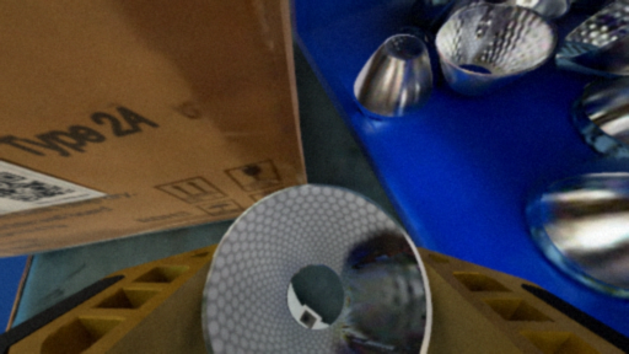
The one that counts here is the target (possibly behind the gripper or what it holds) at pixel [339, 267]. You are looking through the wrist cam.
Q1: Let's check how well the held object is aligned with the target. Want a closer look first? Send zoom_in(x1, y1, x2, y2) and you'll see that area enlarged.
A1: zoom_in(180, 84, 450, 354)
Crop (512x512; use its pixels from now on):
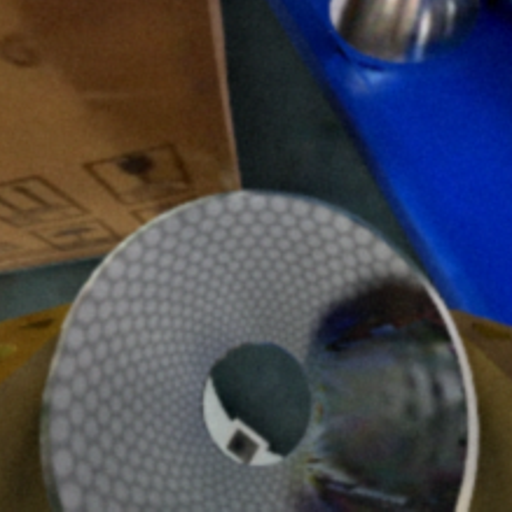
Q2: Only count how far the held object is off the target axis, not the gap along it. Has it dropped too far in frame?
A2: Yes
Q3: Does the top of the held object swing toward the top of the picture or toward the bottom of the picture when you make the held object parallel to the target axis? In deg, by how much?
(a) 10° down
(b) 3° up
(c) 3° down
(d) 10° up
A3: a
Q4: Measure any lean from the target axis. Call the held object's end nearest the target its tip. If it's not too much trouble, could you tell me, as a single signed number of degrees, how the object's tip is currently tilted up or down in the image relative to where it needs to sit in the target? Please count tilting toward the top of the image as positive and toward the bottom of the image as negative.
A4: -10°
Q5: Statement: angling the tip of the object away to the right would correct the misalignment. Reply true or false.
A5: true
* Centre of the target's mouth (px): [302, 347]
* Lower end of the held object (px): [257, 400]
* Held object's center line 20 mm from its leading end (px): [257, 387]
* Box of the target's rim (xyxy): [203, 250, 406, 467]
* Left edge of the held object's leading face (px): [195, 399]
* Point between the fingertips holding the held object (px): [260, 323]
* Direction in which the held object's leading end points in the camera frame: [0.00, 0.58, 0.82]
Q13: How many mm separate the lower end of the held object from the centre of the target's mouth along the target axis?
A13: Unclear when looking along the axis: roughly 25 to 43 mm. A side view would help.
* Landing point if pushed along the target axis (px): [264, 394]
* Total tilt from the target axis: 11°
